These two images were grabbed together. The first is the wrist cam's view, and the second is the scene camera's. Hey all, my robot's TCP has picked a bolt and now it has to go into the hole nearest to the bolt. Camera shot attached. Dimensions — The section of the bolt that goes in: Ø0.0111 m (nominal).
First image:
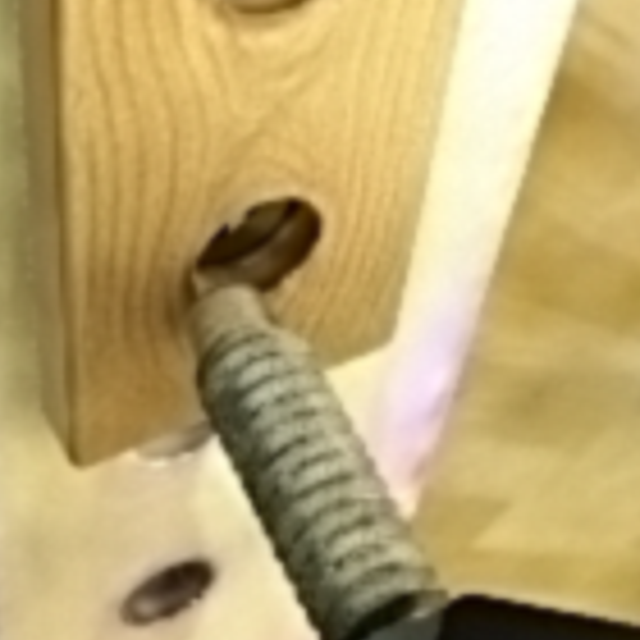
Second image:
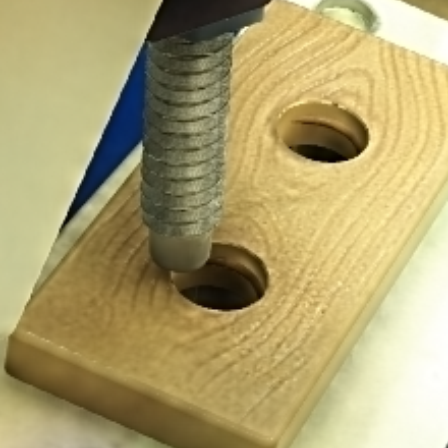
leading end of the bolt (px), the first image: (222,311)

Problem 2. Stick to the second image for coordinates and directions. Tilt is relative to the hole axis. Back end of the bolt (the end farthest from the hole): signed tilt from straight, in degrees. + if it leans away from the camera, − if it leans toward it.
5°

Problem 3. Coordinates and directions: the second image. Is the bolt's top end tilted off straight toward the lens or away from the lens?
Away from the lens, 5 degrees.
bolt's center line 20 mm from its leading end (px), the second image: (184,138)

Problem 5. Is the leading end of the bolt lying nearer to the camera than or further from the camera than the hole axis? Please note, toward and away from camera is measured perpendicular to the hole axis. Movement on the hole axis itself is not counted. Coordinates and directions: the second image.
nearer

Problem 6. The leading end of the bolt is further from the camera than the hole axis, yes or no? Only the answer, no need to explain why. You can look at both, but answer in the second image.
no

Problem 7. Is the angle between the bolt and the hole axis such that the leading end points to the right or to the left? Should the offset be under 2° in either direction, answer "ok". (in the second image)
right

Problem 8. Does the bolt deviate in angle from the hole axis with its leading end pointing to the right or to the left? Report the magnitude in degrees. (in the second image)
right, 6°
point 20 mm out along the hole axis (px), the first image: (366,404)
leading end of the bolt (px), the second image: (179,256)
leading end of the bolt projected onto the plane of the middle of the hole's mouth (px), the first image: (207,289)

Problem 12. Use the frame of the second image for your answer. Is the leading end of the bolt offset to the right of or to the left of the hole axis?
left
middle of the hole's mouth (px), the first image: (258,253)
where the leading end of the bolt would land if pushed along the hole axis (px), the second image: (176,271)
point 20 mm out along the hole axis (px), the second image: (239,168)
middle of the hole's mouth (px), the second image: (219,274)
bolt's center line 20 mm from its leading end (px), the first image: (305,470)
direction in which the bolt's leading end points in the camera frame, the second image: [-0.08, 0.79, 0.60]

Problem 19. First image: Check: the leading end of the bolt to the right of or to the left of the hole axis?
left

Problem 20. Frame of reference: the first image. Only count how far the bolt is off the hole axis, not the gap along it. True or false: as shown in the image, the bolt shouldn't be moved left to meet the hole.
True
